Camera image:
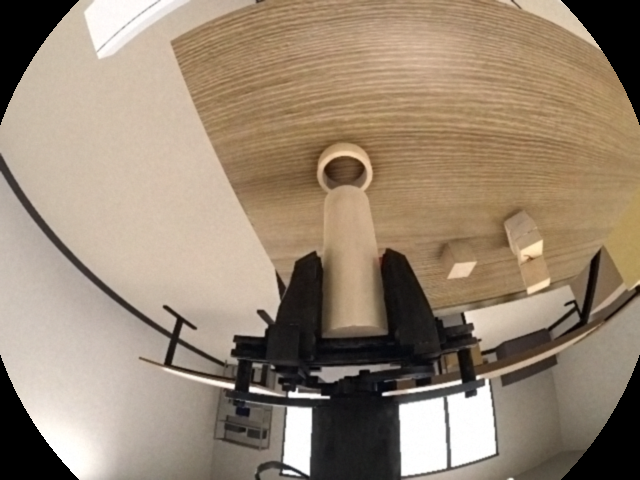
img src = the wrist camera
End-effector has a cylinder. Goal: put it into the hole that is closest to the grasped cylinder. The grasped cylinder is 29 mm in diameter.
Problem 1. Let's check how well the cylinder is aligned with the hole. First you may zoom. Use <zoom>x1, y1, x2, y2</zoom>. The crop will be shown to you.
<zoom>210, 110, 470, 370</zoom>
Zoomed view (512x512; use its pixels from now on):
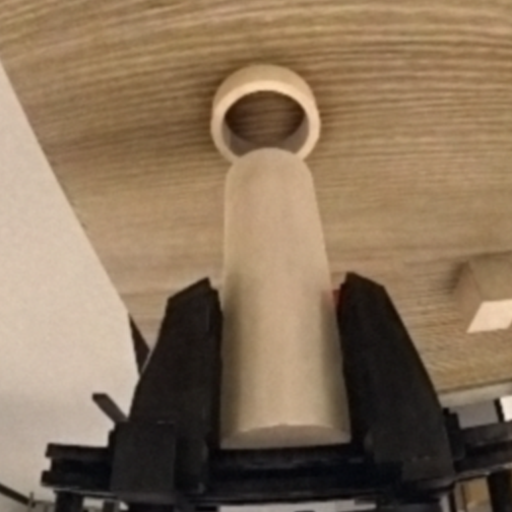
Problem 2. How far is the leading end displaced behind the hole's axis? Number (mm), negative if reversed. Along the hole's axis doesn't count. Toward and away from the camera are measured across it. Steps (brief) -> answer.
Leading end at (268, 183), hole at (265, 129)
Gap along the axis ≈ 25.5 mm
Pushed straight in, it lands at (265, 141)
Its miss has a component of 12.0 px away from the viewer
Scale that way ≈ 2.21 px/mm
Offset = 12.0 / 2.21 = 5.4 mm
So: 5.4
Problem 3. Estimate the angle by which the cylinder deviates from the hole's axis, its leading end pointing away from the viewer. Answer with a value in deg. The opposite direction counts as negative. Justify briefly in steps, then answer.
Leading end at (268, 183)
50 mm back along its center line: (277, 302)
If it were straight, that would be at (276, 304)
The difference has a component of 1.8 px toward the viewer
At about 2.25 px/mm, that's 1.8 / 2.25 = 0.8 mm
Its tail end leans asin(0.8 / 50) = 1° that way, so its leading end points away from the viewer
So: 1
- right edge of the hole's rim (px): (309, 126)
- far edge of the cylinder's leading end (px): (271, 215)
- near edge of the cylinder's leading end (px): (266, 147)
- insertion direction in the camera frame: [0.04, -0.74, 0.67]
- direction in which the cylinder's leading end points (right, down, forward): [0.03, -0.73, 0.68]
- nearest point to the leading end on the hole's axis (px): (269, 170)
